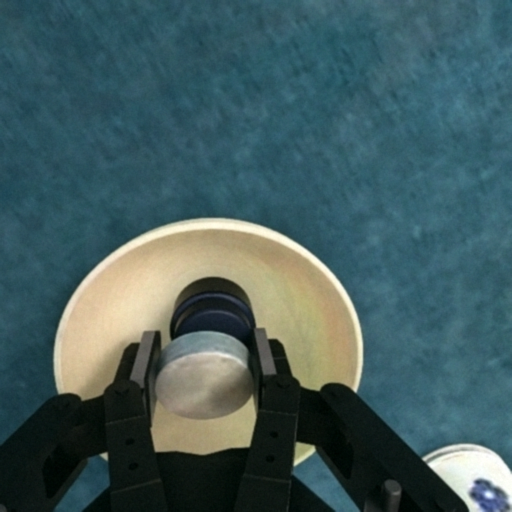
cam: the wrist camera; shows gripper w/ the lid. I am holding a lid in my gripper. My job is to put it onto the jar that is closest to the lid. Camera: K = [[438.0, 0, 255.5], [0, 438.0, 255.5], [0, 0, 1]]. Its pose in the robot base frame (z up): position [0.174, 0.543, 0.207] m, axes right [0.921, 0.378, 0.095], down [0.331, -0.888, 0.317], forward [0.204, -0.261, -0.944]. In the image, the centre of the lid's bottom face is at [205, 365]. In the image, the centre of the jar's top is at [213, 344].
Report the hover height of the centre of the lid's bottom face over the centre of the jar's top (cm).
0.75
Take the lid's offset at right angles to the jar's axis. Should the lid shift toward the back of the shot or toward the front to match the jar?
Toward the front
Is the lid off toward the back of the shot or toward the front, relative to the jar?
Toward the back
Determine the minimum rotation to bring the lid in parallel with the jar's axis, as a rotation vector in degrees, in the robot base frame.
[-14, -5, 0]
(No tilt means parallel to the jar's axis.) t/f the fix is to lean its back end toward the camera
true
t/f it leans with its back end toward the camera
false
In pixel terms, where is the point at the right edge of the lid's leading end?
[252, 364]
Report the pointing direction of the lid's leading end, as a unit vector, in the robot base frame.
[-0.09, 0.24, -0.97]
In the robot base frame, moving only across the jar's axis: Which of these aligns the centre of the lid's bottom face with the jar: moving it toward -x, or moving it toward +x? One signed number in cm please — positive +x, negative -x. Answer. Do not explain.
0.13
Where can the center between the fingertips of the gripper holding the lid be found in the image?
[205, 353]
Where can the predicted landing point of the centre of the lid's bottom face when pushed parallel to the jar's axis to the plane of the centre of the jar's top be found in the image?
[205, 356]
